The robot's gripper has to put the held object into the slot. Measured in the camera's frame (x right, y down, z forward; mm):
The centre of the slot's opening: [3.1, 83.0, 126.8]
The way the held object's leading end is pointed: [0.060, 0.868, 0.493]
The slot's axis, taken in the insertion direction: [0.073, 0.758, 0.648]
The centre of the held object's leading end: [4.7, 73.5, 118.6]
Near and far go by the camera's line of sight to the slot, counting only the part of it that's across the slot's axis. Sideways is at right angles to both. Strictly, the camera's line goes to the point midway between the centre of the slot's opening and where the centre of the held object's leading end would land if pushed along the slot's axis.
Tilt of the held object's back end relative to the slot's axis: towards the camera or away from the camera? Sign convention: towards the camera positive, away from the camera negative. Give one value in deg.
-10.7
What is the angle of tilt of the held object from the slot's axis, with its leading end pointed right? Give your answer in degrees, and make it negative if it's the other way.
-2.3
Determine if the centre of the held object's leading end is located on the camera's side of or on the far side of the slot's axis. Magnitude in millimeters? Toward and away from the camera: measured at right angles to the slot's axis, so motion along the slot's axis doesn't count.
Camera's side, 0.4 mm
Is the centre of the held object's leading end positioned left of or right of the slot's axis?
Right
